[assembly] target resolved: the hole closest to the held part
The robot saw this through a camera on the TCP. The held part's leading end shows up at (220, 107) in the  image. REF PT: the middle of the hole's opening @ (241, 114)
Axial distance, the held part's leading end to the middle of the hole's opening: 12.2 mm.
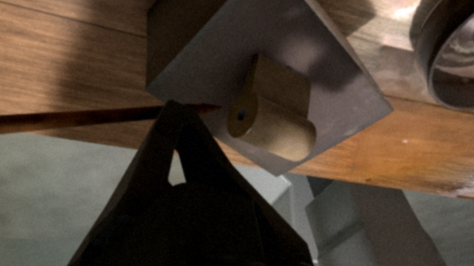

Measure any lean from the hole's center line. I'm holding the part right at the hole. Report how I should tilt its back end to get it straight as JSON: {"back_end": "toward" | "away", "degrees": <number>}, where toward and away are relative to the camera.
{"back_end": "away", "degrees": 25}
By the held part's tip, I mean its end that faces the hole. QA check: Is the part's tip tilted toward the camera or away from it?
The tip is tilted 25° away from the camera.
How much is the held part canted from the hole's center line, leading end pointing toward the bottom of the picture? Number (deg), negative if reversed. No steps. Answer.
-17
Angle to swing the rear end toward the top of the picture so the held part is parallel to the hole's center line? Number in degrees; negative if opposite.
+17
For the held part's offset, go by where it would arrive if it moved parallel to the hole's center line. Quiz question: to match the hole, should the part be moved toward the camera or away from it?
Toward it
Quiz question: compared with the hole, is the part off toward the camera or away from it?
Away from it
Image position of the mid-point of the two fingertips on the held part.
(179, 112)
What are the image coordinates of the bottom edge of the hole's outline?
(239, 120)
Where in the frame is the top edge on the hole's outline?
(244, 109)
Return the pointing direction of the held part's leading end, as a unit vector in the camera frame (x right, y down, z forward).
[0.67, -0.07, 0.74]
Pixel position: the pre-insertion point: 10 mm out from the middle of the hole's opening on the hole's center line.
(226, 108)
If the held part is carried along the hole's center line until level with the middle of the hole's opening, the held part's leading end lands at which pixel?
(238, 115)
